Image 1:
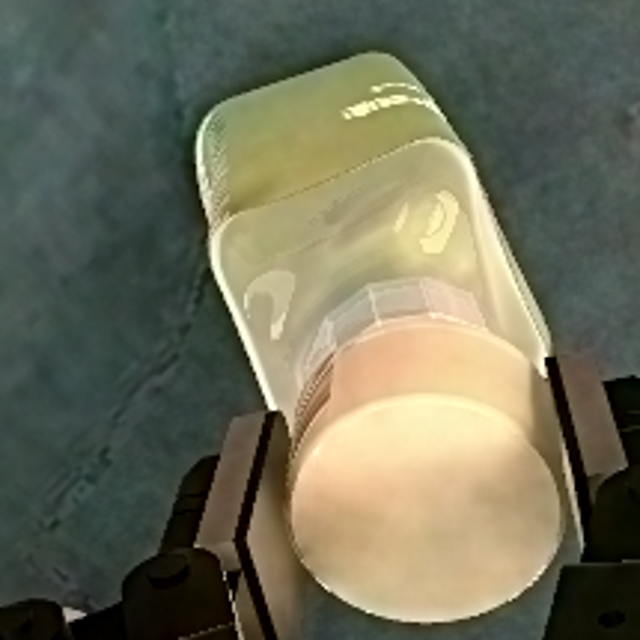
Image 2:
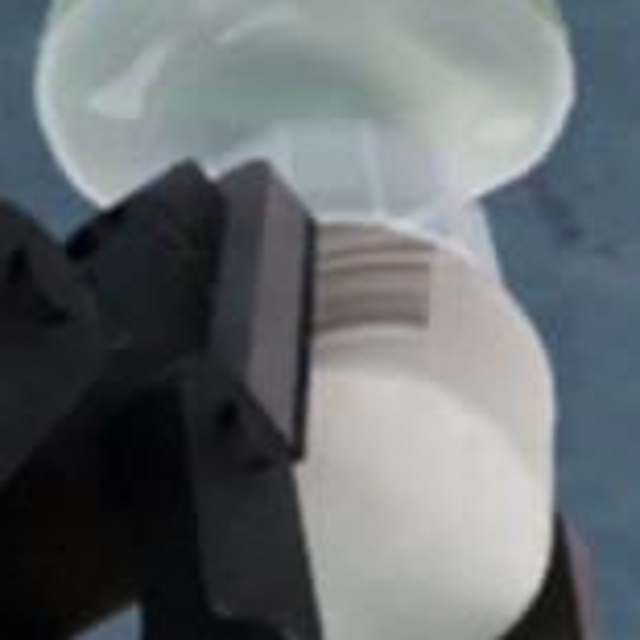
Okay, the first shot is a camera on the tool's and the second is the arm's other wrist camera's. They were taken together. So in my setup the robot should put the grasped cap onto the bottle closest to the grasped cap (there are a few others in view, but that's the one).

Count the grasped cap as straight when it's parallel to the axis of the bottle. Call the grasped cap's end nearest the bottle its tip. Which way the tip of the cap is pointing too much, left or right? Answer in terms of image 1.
It points too much to the right.
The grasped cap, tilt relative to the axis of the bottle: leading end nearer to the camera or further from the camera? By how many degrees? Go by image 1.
5 deg nearer
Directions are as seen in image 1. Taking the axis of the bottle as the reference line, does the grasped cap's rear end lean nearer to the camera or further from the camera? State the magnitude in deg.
5 deg further
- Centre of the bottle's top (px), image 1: (419, 416)
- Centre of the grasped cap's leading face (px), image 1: (426, 438)
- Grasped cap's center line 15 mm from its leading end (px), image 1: (425, 497)
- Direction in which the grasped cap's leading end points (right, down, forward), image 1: [0.04, -0.49, 0.87]
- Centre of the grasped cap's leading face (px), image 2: (342, 403)
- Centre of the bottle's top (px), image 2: (338, 353)
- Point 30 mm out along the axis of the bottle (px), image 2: (367, 579)
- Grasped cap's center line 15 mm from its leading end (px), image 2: (329, 506)
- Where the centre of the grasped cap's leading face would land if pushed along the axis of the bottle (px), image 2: (336, 355)
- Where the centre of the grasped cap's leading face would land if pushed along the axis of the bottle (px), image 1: (421, 417)
